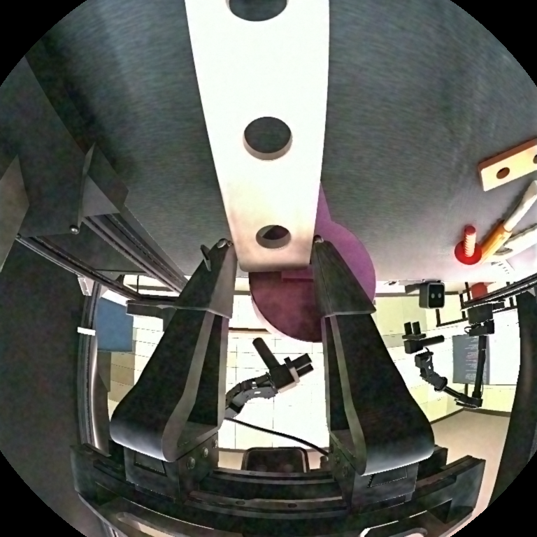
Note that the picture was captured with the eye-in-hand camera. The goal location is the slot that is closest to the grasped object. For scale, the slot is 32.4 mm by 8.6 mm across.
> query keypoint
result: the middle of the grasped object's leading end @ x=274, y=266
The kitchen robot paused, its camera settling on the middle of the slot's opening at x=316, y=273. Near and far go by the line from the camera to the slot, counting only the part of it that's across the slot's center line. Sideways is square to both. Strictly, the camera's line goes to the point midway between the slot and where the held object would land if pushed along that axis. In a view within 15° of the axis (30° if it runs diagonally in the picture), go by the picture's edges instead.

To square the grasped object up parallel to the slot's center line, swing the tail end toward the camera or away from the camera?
Toward
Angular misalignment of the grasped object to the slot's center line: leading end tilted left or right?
Right
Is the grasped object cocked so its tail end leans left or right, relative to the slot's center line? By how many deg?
Left, 12 deg
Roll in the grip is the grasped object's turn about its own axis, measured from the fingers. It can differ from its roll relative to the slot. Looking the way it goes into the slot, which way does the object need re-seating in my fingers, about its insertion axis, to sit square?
Clockwise
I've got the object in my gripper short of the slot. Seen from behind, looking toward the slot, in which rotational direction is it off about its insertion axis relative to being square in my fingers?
Counter-clockwise
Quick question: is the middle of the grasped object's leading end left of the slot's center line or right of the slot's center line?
Left
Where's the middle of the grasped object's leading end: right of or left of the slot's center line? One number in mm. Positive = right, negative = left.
-18.1
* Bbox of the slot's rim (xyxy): [281, 263, 350, 283]
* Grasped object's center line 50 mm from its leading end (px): x=268, y=160
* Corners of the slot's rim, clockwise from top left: x=281, y=263, x=348, y=265, x=350, y=283, x=281, y=281
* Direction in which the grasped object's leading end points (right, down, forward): [0.05, 0.58, 0.81]
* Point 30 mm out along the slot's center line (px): x=338, y=244
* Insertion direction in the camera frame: [-0.05, 0.34, 0.94]
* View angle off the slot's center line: 24 deg
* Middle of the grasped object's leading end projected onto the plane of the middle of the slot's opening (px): x=274, y=268
